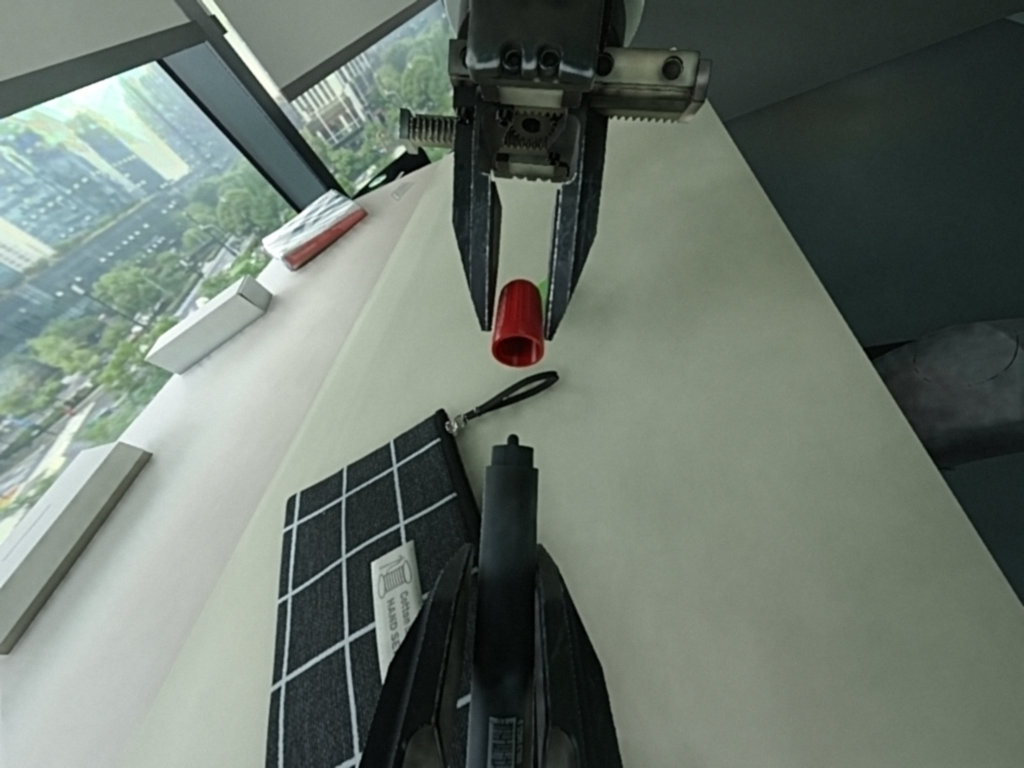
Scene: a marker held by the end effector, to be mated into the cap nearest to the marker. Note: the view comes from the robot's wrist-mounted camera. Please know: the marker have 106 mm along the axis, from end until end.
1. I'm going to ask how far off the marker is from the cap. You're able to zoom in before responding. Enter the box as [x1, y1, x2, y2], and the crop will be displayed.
[330, 260, 720, 650]
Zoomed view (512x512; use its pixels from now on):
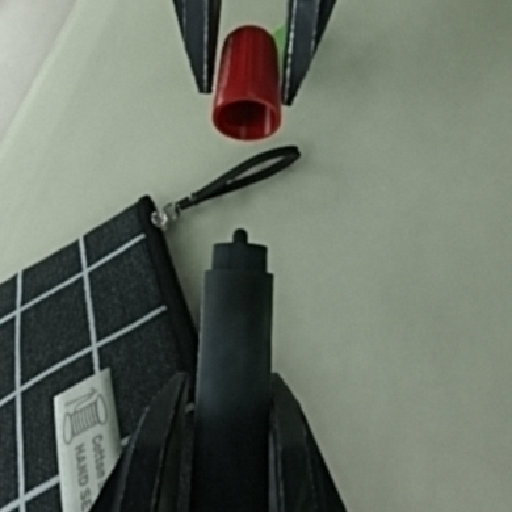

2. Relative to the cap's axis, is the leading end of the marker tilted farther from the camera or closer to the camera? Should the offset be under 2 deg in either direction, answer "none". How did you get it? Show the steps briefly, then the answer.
If it were straight, the marker would be seen about 64° from end-on
It's seen about 79° from end-on
Its back end leans 79 - 64 = 15° farther from the camera, so its leading end points closer to the camera
=> Closer

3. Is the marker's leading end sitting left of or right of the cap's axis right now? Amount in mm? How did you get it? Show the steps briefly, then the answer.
Leading end at (240, 228), cap at (246, 120)
Gap along the axis ≈ 24.3 mm
Pushed straight in, it lands at (244, 157)
Its miss has a component of 0.6 px left
Scale that way ≈ 3.4 px/mm
Offset = 0.6 / 3.4 = 0.2 mm
=> Left, 0.2 mm

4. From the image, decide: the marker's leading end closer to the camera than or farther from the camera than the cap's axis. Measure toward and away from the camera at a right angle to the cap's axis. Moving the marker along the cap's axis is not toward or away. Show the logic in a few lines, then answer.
Leading end at (240, 228), cap at (246, 120)
Gap along the axis ≈ 24.3 mm
Pushed straight in, it lands at (244, 157)
Its miss has a component of 36.6 px farther from the camera
Scale that way ≈ 2.08 px/mm
Offset = 36.6 / 2.08 = 17.6 mm
=> Farther

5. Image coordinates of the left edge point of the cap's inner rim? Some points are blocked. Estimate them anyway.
(216, 119)

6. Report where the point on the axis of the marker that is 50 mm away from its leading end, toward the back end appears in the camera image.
(232, 434)

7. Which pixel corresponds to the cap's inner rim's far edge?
(245, 138)

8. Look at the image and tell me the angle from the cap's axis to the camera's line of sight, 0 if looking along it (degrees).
50 deg

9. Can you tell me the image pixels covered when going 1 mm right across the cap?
3.6

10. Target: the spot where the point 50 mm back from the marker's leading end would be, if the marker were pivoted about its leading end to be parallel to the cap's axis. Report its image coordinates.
(230, 440)

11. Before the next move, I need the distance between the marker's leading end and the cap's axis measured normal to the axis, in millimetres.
17.6 mm

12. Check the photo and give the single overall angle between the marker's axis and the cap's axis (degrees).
15 deg
